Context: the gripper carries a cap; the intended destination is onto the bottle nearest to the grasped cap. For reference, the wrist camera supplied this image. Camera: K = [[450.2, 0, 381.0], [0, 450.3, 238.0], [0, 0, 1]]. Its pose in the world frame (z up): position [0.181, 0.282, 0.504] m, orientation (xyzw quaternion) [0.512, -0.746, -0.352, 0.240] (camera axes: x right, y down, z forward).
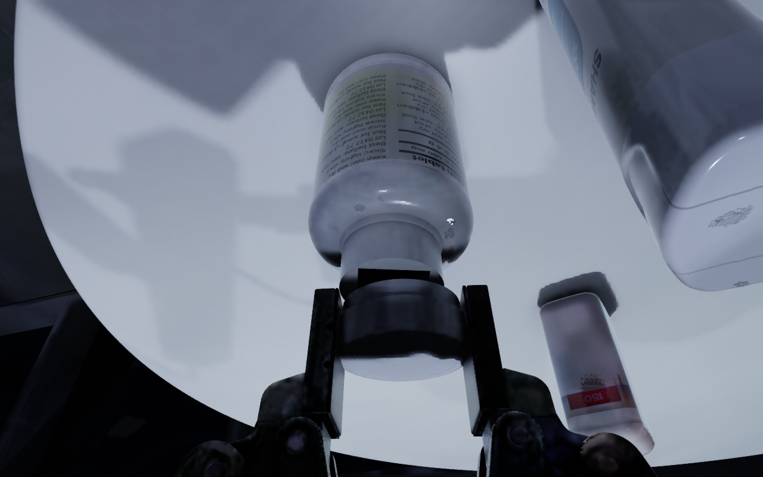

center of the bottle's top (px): (391, 289)
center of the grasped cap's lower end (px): (401, 308)
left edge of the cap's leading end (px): (343, 310)
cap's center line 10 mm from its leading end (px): (402, 338)
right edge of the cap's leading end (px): (459, 307)
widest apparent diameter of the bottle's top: 105 px
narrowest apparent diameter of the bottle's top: 58 px
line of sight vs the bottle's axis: 57°
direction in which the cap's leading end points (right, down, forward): [-0.01, -0.81, 0.59]
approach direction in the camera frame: [0.00, -0.77, 0.64]
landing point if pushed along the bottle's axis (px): (400, 301)

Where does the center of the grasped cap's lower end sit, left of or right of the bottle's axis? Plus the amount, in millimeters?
2.8 mm right

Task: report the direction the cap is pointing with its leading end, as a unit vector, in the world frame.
[0.06, -0.01, -1.00]

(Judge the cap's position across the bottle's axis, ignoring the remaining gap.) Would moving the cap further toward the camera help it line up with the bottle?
Yes

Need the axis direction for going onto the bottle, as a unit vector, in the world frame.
[0.00, 0.00, -1.00]

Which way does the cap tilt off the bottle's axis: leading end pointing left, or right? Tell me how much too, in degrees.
0°

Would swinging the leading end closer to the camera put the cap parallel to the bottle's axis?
no

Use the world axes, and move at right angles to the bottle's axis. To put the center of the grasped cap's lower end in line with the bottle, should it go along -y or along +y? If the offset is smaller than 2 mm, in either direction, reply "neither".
neither

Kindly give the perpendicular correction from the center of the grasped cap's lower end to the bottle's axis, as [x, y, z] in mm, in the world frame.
[7.3, 0.5, 0.0]

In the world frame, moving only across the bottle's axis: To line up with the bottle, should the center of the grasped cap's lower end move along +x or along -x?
+x
